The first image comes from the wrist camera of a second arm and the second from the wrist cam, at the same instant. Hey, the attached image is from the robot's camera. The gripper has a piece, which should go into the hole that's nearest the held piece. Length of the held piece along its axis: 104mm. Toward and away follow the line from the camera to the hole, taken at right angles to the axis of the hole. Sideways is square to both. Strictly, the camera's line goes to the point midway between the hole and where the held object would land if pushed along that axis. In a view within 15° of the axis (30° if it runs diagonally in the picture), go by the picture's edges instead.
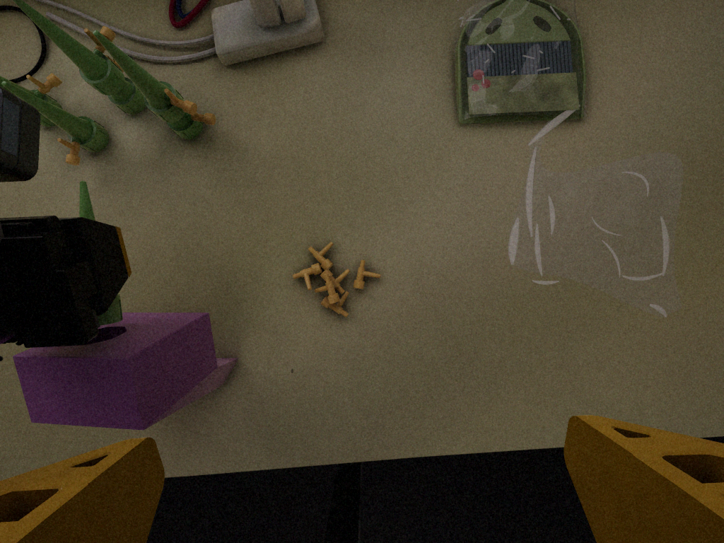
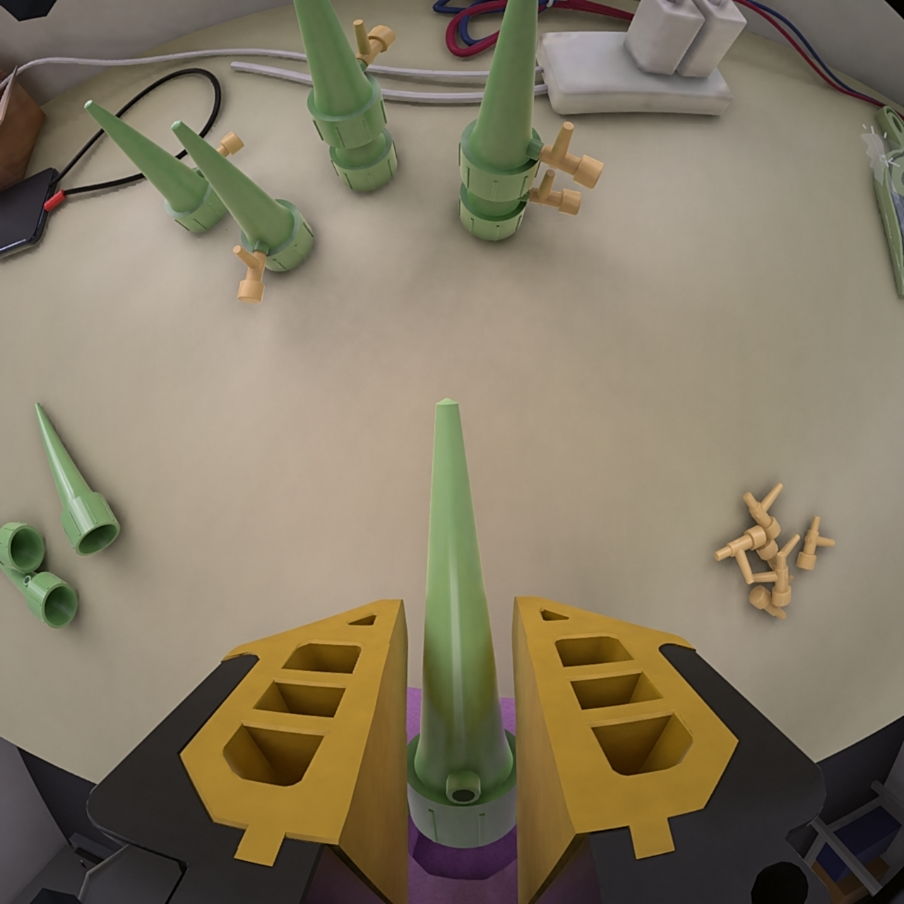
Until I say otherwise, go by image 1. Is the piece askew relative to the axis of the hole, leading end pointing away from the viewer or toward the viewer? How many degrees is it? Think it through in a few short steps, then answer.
If it were straight, the piece would be seen about 76° from end-on
It's seen about 82° from end-on
Its tail end leans 82 - 76 = 6° away from the viewer, so its leading end points toward the viewer
Answer: Toward, 6°
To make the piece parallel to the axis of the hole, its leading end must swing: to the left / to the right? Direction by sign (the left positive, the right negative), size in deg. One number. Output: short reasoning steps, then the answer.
Leading end at [99, 322]
50 mm back along its center line: [91, 255]
If it were straight, that would be at [84, 256]
The difference has a component of 7.6 px to the right
At about 1.69 px/mm, that's 7.6 / 1.69 = 4.5 mm
Its tail end leans asin(4.5 / 50) = 5° that way, so its leading end points to the left
Answer: -5
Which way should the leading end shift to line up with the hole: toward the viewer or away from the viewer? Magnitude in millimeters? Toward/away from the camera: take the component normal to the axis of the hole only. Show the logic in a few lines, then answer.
Image 1: leading end at [99, 322], hole at [98, 335]
Image 2: leading end at [465, 803], hole at [465, 824]
Let g be the gap along the axis, d the offset away from image 1's camera, and s the offset to the right in image 1
s ≈ 1.9 mm
In image 1 it looks 8.7 mm out along the axis: 0.96 g + 0.27 d = 8.7
In image 2 it looks 5.9 mm out along the axis: 0.41 g + 0.75 d + 0.51 s = 5.9
Solving: g = 8.5 mm, d = 1.9 mm
Answer: Toward, 1.9 mm
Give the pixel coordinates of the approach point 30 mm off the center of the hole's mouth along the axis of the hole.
[89, 296]
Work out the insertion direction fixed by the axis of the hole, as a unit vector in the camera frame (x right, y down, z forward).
[0.07, 0.97, 0.22]
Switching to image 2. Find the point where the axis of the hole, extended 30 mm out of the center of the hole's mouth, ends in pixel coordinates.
[461, 774]
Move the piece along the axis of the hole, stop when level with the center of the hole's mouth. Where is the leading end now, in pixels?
[466, 816]
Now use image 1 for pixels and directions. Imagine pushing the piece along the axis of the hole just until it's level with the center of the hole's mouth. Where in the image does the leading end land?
[101, 333]
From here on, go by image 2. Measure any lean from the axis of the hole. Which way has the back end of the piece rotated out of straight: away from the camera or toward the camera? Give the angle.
Away from the camera, 8°
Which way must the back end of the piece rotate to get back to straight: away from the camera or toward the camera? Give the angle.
Toward the camera, 8°
